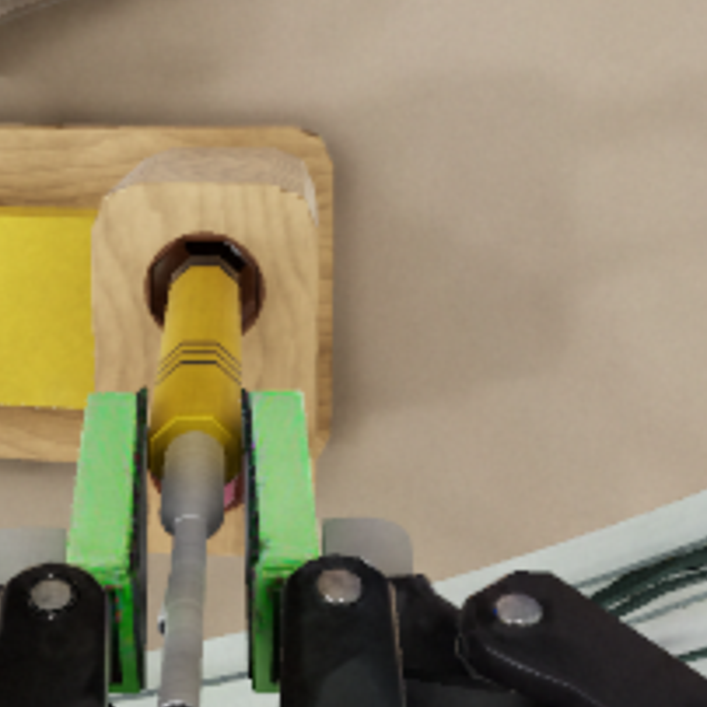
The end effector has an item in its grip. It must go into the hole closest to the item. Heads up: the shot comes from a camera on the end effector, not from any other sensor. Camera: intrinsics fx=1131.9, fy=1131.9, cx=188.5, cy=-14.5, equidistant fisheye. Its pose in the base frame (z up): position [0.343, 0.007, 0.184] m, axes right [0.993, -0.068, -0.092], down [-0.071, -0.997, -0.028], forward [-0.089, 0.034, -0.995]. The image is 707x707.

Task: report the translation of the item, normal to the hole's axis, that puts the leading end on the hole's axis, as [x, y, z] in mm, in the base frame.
[-0.6, -1.9, 0.0]
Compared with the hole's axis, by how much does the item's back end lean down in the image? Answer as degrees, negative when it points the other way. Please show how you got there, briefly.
Leading end at (205,285)
50 mm back along its center line: (199,385)
If it were straight, that would be at (180,359)
The difference has a component of 25.7 px down in the image
At about 6.02 px/mm, that's 25.7 / 6.02 = 4.3 mm
Its back end leans asin(4.3 / 50) = 5° that way, so its leading end points up in the image
Answer: 5
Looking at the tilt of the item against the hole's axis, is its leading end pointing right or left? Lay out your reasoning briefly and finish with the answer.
Leading end at (205,285)
50 mm back along its center line: (199,385)
If it were straight, that would be at (180,359)
The difference has a component of 18.8 px right
At about 6.43 px/mm, that's 18.8 / 6.43 = 2.9 mm
Its back end leans asin(2.9 / 50) = 3° that way, so its leading end points left
Answer: left
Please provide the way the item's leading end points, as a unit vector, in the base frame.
[-0.05, 0.09, -0.99]
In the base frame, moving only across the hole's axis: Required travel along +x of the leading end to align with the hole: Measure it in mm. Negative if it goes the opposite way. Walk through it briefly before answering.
Move right ≈ -0.5 mm, along [1.00, -0.07, 0.00]
Move down in the image ≈ 1.9 mm, along [-0.07, -1.00, 0.00]
x: -0.5 × 1.0 + 1.9 × -0.07 = -0.6 mm
Answer: -0.6
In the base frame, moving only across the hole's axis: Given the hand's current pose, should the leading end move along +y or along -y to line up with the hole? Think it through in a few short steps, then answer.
Move right ≈ -0.5 mm, along [1.00, -0.07, 0.00]
Move down in the image ≈ 1.9 mm, along [-0.07, -1.00, 0.00]
y: -0.5 × -0.07 + 1.9 × -1.0 = -1.9 mm
Answer: -y
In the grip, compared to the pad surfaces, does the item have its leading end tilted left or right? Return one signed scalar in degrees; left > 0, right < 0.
-1
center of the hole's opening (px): (204,290)
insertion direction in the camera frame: [0.09, 0.03, 1.00]
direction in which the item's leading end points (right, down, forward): [0.03, -0.06, 1.00]
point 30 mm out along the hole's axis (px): (190,330)
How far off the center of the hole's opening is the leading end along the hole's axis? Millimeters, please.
Hard to tell from nearly end-on: roughly 0 to 17 mm. A side view would help.
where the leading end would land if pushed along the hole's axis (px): (206,281)
